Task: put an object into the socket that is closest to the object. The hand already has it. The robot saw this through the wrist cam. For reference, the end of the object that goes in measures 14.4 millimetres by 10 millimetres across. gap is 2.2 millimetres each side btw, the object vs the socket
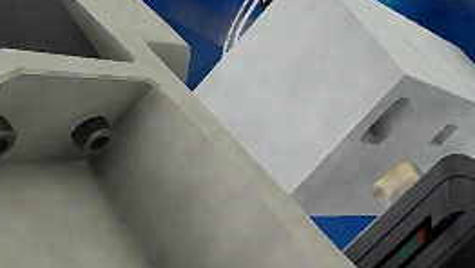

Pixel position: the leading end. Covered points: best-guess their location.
(390, 173)
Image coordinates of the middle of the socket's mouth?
(389, 121)
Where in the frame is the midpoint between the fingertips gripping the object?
(430, 221)
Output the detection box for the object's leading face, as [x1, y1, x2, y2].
[367, 155, 413, 191]
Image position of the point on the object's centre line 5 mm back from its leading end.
(400, 186)
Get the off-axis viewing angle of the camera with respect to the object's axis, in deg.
71°
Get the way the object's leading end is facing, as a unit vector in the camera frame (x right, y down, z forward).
[-0.57, -0.69, 0.45]
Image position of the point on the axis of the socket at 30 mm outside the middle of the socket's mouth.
(453, 199)
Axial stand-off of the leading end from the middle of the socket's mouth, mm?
11.3 mm
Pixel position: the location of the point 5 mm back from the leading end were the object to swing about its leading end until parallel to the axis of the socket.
(400, 186)
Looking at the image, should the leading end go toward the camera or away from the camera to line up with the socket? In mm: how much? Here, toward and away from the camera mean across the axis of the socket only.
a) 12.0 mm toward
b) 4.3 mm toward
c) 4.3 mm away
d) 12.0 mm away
b
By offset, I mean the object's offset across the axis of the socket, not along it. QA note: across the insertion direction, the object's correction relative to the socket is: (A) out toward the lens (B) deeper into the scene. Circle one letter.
A
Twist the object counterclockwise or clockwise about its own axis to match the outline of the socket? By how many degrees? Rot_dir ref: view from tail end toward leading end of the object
counterclockwise, 10°
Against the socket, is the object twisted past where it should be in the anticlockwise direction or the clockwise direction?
clockwise
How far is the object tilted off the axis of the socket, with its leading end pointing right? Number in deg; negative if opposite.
1
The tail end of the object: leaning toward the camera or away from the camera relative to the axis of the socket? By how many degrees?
away, 1°
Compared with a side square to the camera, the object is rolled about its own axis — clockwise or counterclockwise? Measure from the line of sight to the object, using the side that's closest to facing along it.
counterclockwise
